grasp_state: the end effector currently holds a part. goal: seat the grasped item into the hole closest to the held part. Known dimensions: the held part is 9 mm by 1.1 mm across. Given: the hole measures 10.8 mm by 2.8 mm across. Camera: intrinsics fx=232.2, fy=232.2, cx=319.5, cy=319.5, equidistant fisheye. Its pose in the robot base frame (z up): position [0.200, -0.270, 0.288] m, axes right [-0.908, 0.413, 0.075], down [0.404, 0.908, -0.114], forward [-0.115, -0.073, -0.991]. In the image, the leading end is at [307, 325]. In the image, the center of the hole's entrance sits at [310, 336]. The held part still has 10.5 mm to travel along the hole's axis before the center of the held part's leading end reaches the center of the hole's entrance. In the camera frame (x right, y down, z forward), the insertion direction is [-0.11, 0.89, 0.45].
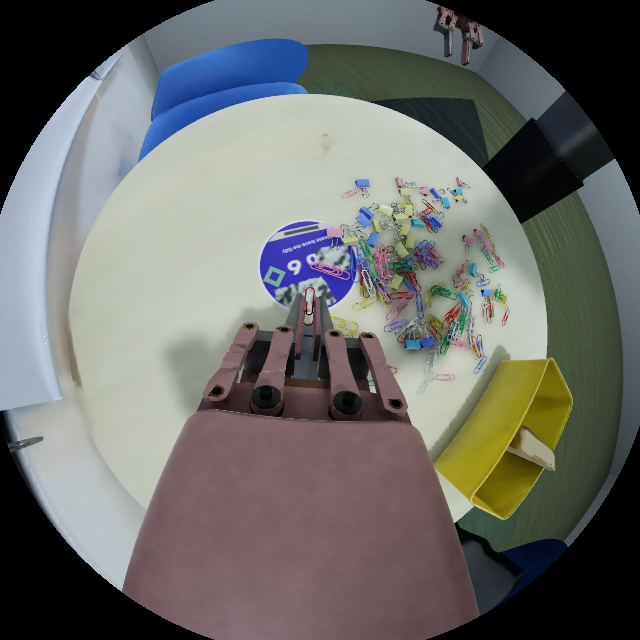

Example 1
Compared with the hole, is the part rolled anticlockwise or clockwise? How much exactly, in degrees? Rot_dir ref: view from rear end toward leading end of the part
Hard to tell from this view: somewhere between 11 degrees clockwise and 31 degrees anticlockwise. A closer look or another angle would help.
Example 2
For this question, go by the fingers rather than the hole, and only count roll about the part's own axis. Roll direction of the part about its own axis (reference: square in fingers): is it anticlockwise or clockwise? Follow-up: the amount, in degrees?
Can't tell exactly from this view: probably between 25 degrees clockwise and 17 degrees anticlockwise. I'd look again from closer, or from another side.
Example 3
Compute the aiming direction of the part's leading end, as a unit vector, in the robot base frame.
[0.40, 0.73, -0.56]
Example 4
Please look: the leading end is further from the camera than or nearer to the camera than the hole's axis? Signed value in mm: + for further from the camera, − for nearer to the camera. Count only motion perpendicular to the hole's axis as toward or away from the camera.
-1.7
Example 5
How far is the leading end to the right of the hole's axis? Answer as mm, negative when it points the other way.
-2.7
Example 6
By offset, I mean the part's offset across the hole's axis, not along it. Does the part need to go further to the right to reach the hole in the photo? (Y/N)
Y
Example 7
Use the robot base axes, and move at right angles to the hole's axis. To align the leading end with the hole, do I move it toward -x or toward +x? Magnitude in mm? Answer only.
-x, 2.8 mm
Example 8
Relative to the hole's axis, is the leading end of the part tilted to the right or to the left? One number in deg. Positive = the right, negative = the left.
0
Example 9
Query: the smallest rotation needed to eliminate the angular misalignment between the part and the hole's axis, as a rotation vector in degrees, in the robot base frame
[0, 0, 0]
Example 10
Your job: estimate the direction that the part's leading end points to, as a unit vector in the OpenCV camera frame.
[-0.10, 0.89, 0.45]
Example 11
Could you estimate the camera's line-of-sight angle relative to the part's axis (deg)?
61 degrees
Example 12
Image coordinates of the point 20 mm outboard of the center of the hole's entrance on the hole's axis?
[312, 314]
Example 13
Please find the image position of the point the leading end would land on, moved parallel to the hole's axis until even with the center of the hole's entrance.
[306, 336]
